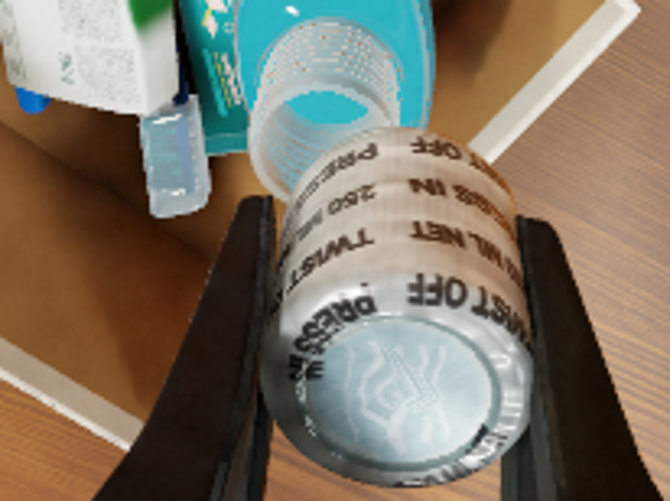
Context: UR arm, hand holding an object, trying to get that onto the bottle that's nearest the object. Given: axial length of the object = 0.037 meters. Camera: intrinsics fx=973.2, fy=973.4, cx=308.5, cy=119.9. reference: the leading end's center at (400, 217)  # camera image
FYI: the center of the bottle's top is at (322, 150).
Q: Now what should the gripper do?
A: Shift the object 12 mm left and 1 mm toward the camera. Then guide it straight on.
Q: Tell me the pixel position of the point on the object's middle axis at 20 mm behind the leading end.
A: (398, 303)
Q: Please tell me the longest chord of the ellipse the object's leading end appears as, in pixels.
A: 217
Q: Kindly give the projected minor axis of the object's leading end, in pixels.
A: 182
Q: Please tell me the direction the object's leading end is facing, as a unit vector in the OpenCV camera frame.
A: [0.10, -0.45, 0.89]
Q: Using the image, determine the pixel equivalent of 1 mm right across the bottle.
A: 6.3
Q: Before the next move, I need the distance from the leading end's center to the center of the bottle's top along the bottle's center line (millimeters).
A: 17
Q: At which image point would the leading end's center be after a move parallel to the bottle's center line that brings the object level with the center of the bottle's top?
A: (399, 160)
